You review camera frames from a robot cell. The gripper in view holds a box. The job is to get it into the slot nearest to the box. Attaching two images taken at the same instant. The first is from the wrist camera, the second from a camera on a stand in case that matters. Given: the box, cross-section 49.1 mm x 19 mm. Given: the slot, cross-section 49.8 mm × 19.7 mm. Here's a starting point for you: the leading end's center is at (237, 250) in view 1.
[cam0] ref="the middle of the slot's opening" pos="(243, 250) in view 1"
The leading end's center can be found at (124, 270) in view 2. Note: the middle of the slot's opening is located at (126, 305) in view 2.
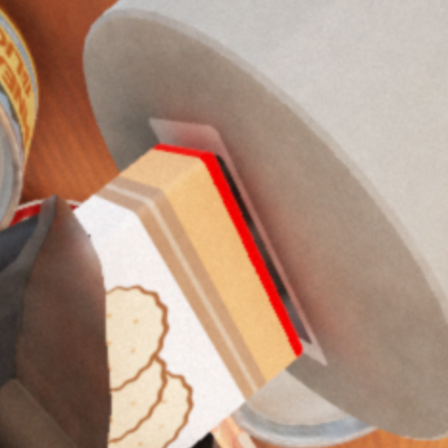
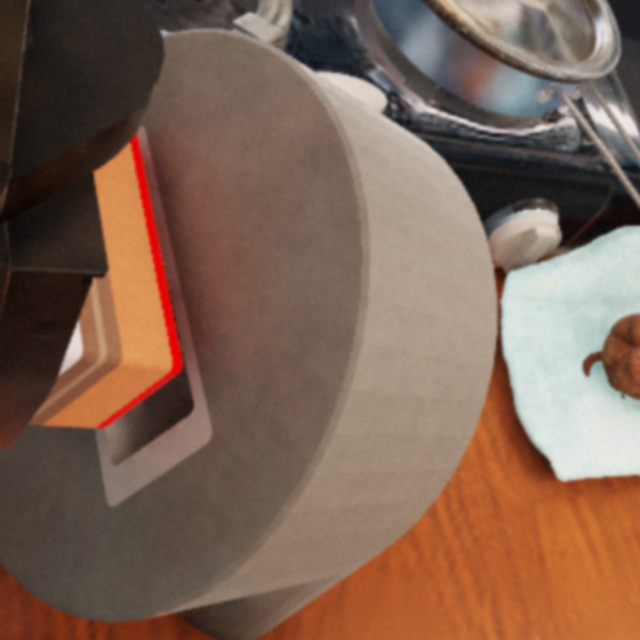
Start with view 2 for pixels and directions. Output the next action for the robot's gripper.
Move the box 5.7 mm toward the bottom of the picture and 1.1 mm to the far side. Then guide it straight in.
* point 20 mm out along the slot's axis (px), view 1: (168, 314)
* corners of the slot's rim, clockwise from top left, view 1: (163, 139), (222, 157), (315, 349), (258, 314)
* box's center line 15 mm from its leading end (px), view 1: (177, 300)
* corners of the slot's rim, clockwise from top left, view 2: (68, 212), (140, 156), (197, 417), (111, 467)
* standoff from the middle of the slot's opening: 2.8 mm
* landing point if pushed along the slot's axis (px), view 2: (139, 273)
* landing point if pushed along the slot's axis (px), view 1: (248, 241)

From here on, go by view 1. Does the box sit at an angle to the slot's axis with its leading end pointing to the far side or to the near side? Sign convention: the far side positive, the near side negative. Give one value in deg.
1

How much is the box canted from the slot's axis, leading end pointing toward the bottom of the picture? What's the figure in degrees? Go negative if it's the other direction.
1

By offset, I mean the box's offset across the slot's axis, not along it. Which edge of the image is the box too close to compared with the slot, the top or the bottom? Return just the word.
top

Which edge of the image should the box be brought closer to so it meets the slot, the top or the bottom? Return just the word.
bottom
